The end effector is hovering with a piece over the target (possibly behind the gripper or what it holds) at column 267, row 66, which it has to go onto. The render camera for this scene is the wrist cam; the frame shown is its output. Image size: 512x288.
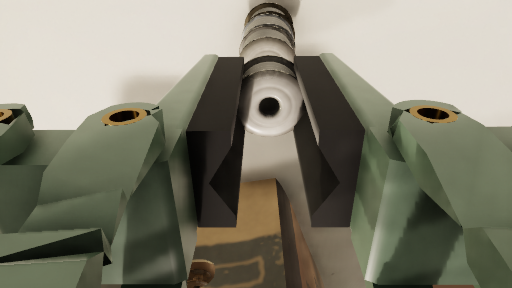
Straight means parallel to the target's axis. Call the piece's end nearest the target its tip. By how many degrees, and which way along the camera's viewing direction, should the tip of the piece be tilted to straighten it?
4° toward the camera
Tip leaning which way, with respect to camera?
Away from the camera.
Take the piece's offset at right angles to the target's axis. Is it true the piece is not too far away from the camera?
Yes
